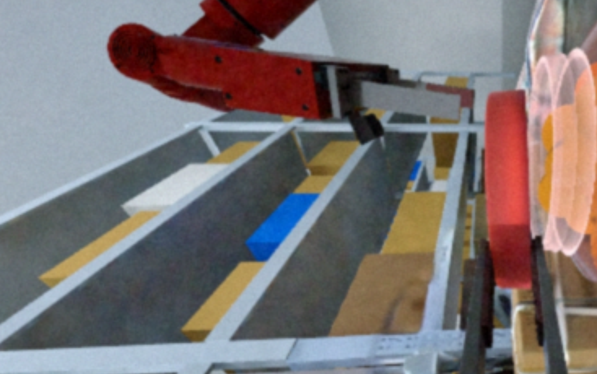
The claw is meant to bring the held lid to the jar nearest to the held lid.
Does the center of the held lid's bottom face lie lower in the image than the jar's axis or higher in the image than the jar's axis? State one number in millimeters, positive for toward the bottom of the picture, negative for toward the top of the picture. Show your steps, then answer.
Leading end at [527, 194], jar at [536, 160]
Gap along the axis ≈ 7.2 mm
Pushed straight on, it lands at [537, 193]
Its miss has a component of 33.4 px toward the bottom of the picture
Scale that way ≈ 1.51 px/mm
Offset = 33.4 / 1.51 = 22.1 mm
Final answer: 22.1

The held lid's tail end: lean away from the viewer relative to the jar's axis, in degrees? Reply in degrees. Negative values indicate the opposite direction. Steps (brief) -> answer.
If it were straight, the held lid would be seen about 84° from end-on
It's seen about 89° from end-on
Its tail end leans 89 - 84 = 5° away from the viewer, so its leading end points toward the viewer
Final answer: 5

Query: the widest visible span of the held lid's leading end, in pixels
199 px

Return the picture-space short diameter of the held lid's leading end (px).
4 px

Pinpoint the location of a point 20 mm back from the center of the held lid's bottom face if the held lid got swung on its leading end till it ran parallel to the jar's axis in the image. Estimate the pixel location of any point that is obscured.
[497, 194]
